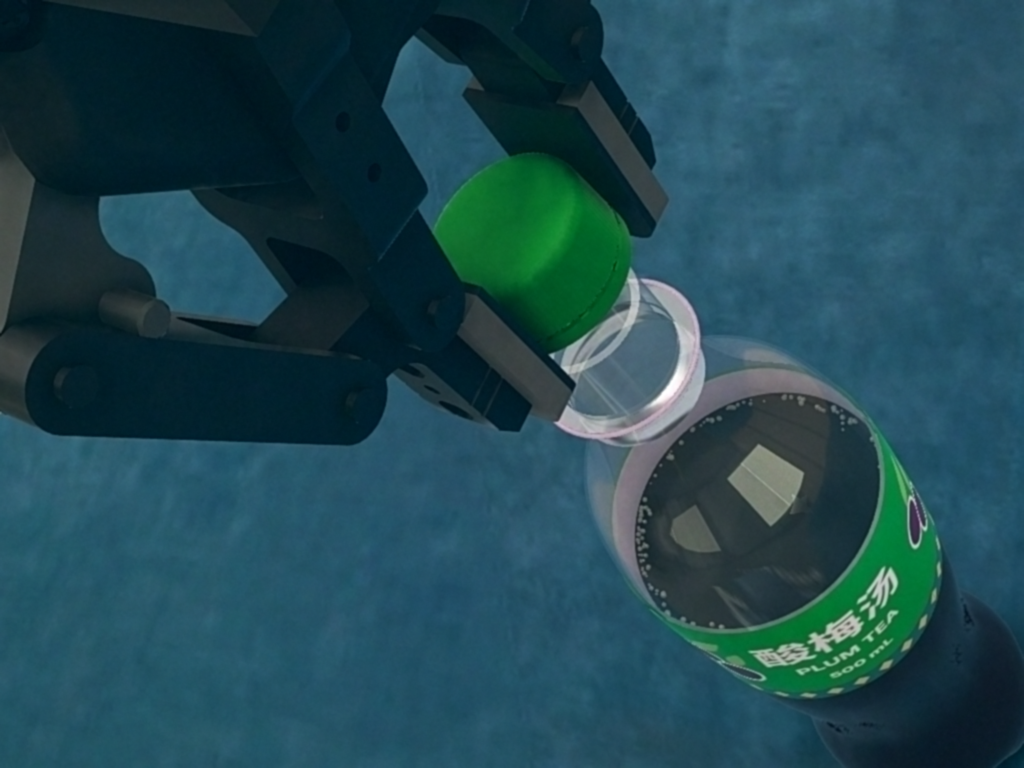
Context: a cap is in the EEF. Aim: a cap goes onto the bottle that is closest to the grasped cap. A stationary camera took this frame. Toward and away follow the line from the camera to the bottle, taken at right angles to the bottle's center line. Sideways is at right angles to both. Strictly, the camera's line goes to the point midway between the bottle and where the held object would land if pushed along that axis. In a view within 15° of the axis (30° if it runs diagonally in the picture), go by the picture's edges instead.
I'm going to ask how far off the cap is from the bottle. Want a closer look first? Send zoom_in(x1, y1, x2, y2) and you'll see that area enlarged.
zoom_in(400, 120, 690, 410)
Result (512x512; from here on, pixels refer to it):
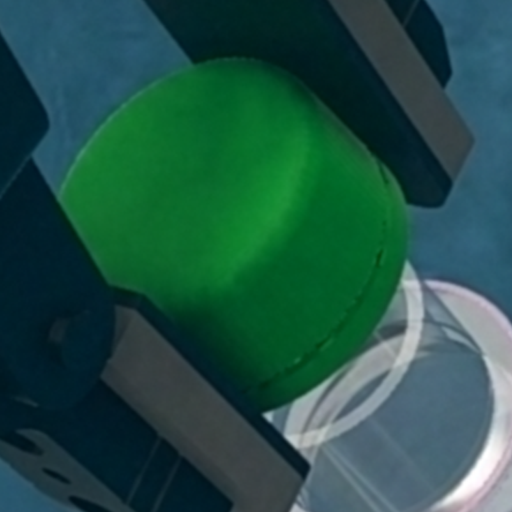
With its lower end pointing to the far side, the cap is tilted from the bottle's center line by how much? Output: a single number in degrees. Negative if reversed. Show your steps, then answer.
Lower end at (269, 280)
10 mm back along its center line: (213, 224)
If it were straight, that would be at (220, 225)
The difference has a component of 5.5 px to the far side
At about 7.69 px/mm, that's 5.5 / 7.69 = 0.7 mm
Its rear end leans asin(0.7 / 10) = 4° that way, so its lower end points to the near side
=> -4
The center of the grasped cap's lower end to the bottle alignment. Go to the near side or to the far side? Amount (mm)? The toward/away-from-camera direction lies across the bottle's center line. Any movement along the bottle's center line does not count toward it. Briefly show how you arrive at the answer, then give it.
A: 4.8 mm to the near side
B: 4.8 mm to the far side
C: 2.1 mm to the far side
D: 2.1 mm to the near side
Lower end at (269, 280), bottle at (308, 338)
Gap along the axis ≈ 12.3 mm
Pushed straight on, it lands at (327, 343)
Its miss has a component of 16.1 px to the near side
Scale that way ≈ 7.57 px/mm
Offset = 16.1 / 7.57 = 2.1 mm
=> C
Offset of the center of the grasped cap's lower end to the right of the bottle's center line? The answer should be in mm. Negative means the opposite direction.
1.0
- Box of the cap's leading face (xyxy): [136, 144, 410, 420]
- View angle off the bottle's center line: 42°
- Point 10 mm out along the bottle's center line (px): (262, 287)
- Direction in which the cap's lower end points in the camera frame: [0.54, 0.46, 0.70]
